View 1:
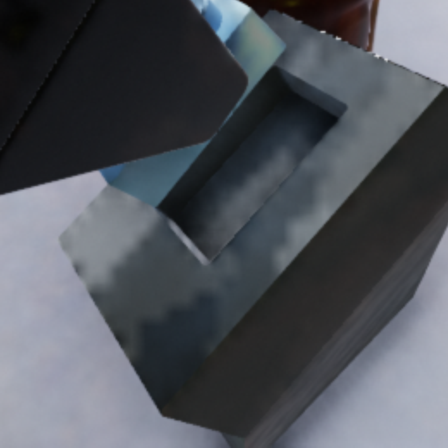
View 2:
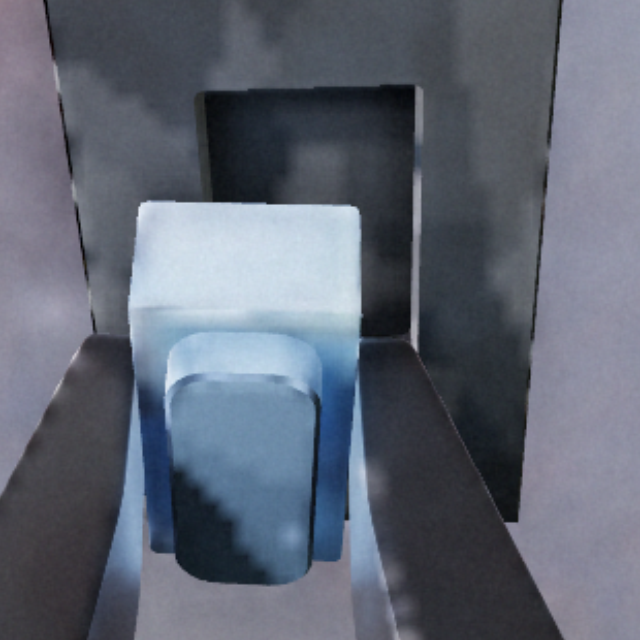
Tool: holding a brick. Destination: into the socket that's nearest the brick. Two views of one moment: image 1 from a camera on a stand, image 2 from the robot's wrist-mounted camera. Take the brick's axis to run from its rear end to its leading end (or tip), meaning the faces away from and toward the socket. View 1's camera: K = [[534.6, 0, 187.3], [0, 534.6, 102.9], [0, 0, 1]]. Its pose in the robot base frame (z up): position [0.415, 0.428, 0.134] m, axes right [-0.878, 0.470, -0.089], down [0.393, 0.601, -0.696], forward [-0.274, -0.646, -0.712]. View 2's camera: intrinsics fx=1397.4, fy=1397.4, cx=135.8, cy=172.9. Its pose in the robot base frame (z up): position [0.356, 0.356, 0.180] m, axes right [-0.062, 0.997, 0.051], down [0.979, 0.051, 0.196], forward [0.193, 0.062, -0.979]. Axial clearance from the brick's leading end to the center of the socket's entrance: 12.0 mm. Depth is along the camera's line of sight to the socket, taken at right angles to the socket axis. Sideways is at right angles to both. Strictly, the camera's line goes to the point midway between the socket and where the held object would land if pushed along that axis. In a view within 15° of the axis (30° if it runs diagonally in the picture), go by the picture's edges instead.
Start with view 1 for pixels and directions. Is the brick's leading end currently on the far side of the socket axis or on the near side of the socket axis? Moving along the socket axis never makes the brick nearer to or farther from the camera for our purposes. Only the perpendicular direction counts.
far side
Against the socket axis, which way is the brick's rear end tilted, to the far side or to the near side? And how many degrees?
0.8° to the near side
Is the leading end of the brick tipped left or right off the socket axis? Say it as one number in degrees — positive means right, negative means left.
8.5
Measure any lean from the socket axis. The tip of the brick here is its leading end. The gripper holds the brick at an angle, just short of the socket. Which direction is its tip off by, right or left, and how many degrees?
Right, 8.5 degrees
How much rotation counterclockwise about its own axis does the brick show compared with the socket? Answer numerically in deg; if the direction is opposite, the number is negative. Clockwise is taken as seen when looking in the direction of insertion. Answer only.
-3.2
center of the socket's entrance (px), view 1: [243, 156]
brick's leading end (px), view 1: [193, 103]
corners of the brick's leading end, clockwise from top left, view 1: [227, 9], [288, 45], [155, 209], [112, 153]
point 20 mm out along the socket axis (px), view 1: [183, 91]
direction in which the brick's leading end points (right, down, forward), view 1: [0.60, 0.43, 0.68]
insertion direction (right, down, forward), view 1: [0.50, 0.54, 0.68]
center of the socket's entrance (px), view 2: [312, 253]
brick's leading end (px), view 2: [248, 342]
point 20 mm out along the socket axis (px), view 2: [313, 418]
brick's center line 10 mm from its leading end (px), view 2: [244, 445]
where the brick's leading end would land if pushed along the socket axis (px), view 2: [253, 250]
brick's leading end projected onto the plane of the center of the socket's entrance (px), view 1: [227, 140]
